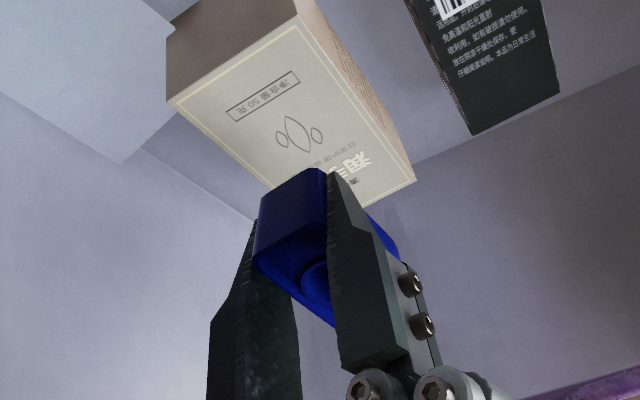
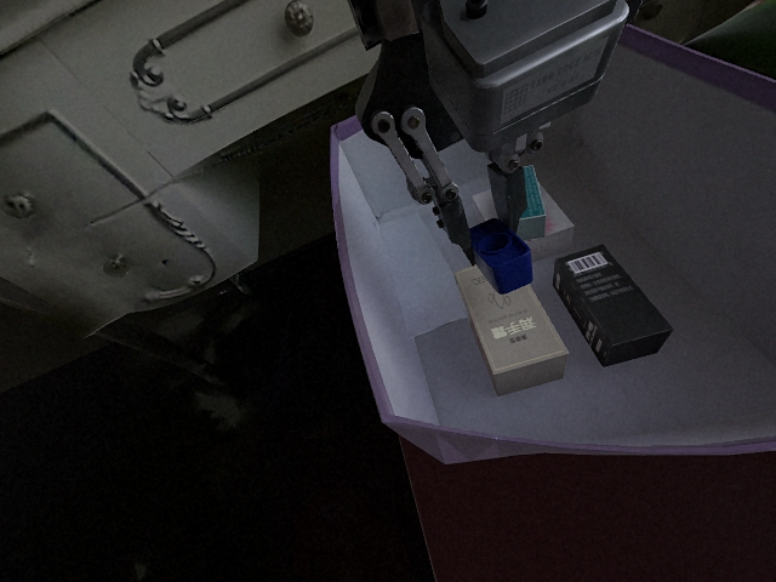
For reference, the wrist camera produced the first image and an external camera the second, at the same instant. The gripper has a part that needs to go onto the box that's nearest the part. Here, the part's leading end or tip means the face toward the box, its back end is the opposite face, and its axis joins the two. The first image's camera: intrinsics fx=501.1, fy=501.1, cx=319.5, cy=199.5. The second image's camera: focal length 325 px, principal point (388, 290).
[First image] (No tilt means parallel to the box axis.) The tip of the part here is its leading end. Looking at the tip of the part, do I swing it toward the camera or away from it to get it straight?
Toward
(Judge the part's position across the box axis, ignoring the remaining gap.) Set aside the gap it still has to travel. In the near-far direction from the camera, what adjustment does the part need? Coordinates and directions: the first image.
Move it farther from the camera.
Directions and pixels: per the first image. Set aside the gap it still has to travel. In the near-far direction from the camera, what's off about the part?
It's too near the camera.
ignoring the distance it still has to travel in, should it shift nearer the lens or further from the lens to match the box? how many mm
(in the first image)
further from the lens, 4.3 mm
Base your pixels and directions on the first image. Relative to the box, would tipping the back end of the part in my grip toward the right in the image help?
Yes
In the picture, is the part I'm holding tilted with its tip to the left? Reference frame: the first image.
No
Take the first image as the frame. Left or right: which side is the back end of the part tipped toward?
Left
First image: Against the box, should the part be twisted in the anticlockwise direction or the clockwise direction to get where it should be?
clockwise
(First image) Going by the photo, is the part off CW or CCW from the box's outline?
It's off 6.3° CCW.
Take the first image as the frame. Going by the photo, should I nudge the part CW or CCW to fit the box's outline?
Nudge it 6.3° CW.
